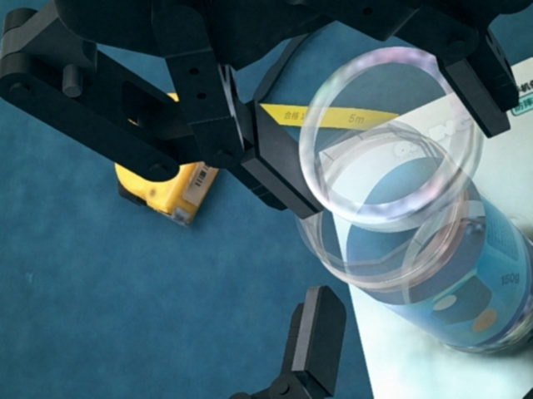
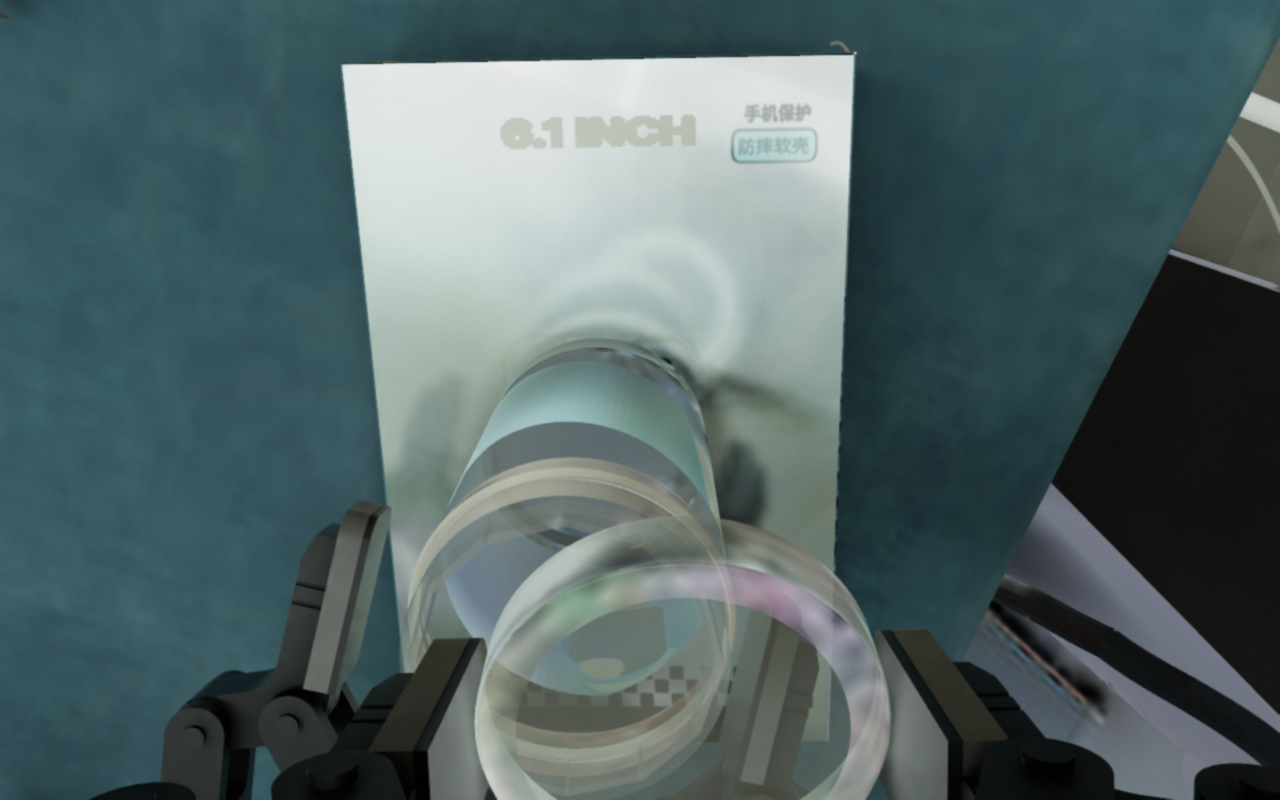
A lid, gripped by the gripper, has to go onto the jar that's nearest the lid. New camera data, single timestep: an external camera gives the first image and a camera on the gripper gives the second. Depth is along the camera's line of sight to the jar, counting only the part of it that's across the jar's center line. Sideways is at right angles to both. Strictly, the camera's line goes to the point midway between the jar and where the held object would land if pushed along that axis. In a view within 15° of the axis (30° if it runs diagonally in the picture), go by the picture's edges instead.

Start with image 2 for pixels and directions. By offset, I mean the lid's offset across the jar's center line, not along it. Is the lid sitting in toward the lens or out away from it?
in

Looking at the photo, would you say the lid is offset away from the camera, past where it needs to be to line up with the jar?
No

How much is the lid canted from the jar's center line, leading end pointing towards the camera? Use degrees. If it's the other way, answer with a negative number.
+5

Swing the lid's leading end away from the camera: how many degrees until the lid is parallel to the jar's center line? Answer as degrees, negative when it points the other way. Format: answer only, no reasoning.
+5

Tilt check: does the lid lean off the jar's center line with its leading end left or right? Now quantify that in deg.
left, 1 deg
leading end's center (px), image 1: (395, 144)
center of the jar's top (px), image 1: (365, 191)
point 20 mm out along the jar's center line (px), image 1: (337, 168)
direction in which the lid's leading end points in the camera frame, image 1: [0.48, 0.26, 0.84]
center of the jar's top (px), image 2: (564, 660)
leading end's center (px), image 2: (680, 686)
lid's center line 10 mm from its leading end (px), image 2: (683, 735)
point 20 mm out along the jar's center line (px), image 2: (553, 739)
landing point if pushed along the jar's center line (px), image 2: (678, 637)
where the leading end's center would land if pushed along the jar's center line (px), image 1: (412, 160)

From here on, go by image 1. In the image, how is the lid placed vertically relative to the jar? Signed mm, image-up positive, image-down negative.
+17.3 mm

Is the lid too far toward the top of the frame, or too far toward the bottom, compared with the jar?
Too far toward the top

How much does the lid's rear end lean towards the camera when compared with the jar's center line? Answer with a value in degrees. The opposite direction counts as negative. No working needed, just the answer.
+5

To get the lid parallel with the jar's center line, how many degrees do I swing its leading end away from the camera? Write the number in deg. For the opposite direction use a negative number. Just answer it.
-5
